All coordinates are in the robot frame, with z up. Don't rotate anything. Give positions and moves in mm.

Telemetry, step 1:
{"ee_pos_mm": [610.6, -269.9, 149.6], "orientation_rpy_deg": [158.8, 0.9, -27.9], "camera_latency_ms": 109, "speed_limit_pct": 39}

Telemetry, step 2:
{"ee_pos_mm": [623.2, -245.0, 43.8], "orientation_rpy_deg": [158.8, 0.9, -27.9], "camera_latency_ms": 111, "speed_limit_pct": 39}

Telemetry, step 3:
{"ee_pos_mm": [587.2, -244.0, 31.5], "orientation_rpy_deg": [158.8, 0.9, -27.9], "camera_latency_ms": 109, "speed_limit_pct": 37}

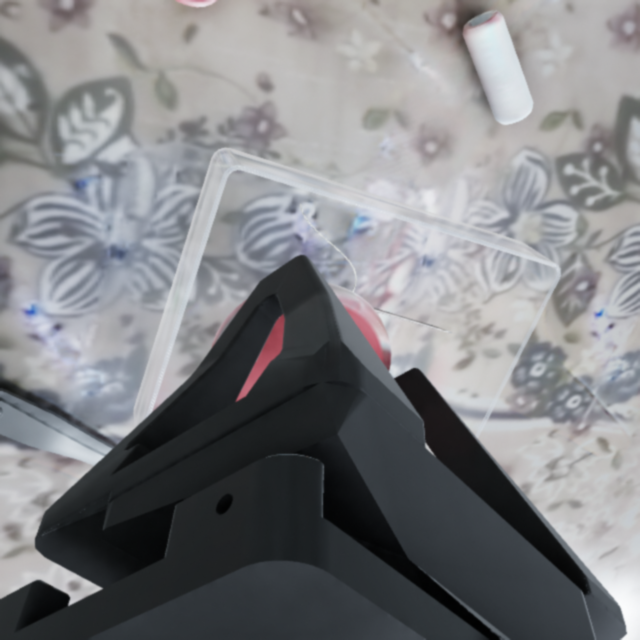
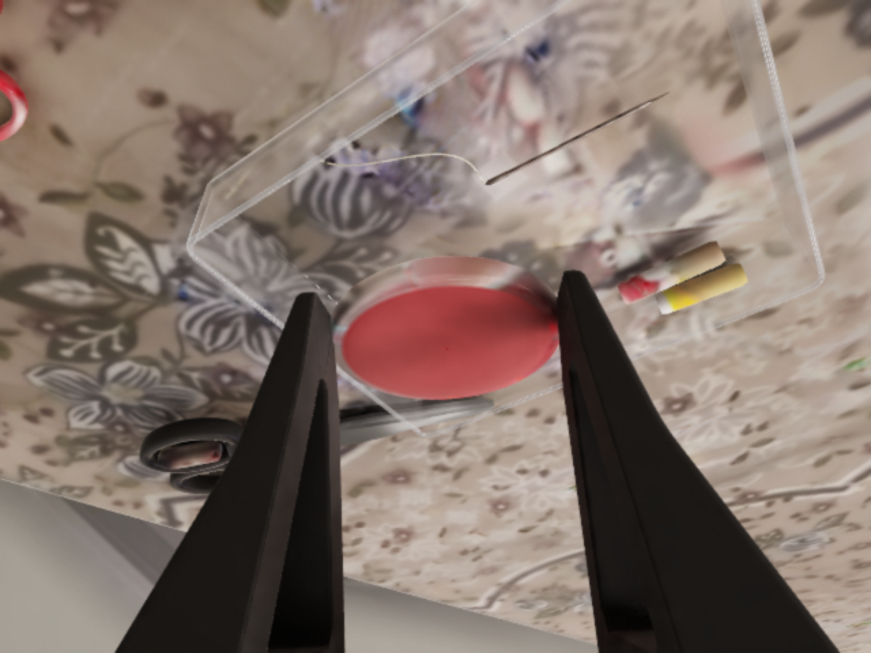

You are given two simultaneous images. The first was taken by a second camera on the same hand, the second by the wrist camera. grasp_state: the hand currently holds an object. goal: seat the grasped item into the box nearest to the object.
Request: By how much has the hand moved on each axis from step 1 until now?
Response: [-23.4, 25.9, -118.1]

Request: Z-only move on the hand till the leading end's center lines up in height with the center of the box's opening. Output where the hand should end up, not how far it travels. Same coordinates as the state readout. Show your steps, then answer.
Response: Now at [587.2, -244.0, 31.5]
Move by [0.0, 0.0, -5.9]
x: 587.2 + 0.0 = 587.2
y: -244.0 + 0.0 = -244.0
z: 31.5 - 5.9 = 25.6
=> [587.2, -244.0, 25.6]
